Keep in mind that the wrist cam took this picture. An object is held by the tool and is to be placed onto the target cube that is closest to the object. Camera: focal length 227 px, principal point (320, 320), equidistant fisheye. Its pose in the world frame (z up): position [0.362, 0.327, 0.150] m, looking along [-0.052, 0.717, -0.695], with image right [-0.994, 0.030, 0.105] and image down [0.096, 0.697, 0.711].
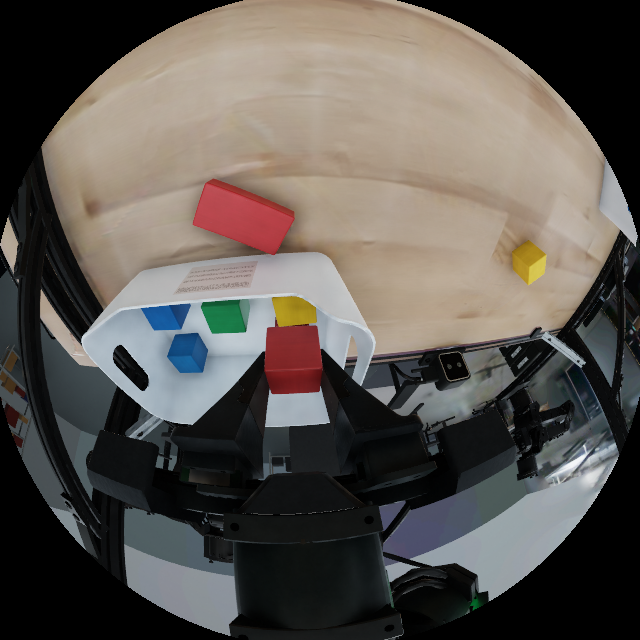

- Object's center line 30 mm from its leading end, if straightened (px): (294, 382)
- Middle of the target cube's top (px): (295, 311)
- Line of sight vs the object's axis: 53°
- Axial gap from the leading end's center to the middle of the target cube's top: 27.4 mm
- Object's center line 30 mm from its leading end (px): (294, 383)

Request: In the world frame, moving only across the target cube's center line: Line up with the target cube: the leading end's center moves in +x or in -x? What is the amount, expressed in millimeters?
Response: -x, 2.4 mm
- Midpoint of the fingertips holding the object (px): (293, 353)

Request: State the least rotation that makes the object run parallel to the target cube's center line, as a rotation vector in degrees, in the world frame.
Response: [2, 0, 0]

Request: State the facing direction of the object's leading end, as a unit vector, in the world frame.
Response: [0.00, -0.03, -1.00]
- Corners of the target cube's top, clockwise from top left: (270, 297), (315, 292), (317, 323), (278, 327)
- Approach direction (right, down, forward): [-0.11, -0.71, 0.70]

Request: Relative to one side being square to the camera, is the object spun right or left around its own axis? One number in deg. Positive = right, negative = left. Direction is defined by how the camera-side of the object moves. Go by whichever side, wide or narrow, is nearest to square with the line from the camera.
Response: -1

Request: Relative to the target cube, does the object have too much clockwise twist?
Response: Yes.

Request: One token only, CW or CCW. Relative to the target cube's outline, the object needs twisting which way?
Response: CCW

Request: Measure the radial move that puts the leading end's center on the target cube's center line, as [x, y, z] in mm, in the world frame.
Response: [-2.4, 0.3, 0.0]

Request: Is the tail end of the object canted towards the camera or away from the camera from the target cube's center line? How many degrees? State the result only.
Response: Away, 2°
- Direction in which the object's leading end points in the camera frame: [-0.10, -0.73, 0.67]
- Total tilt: 2°
